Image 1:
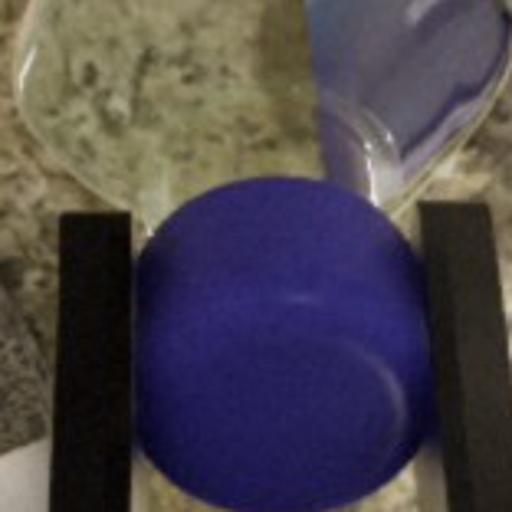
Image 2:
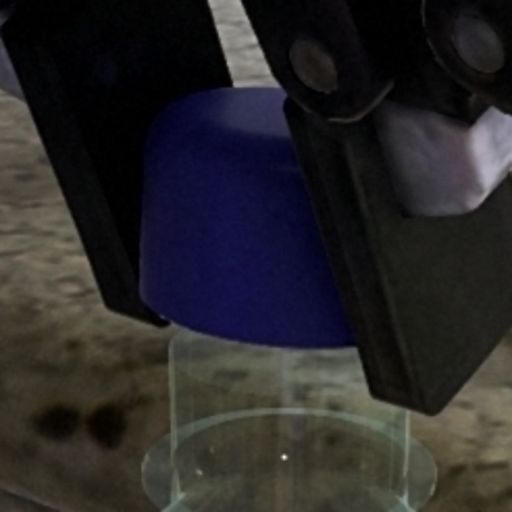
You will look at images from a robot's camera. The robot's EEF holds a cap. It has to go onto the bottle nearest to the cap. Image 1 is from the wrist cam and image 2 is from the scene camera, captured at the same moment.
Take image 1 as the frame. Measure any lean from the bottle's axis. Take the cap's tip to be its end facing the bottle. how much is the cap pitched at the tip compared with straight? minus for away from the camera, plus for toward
-3.4°
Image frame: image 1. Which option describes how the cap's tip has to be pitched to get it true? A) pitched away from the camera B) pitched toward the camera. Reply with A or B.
B
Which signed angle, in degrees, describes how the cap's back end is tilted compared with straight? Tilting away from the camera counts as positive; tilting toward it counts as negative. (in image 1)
-3.4°
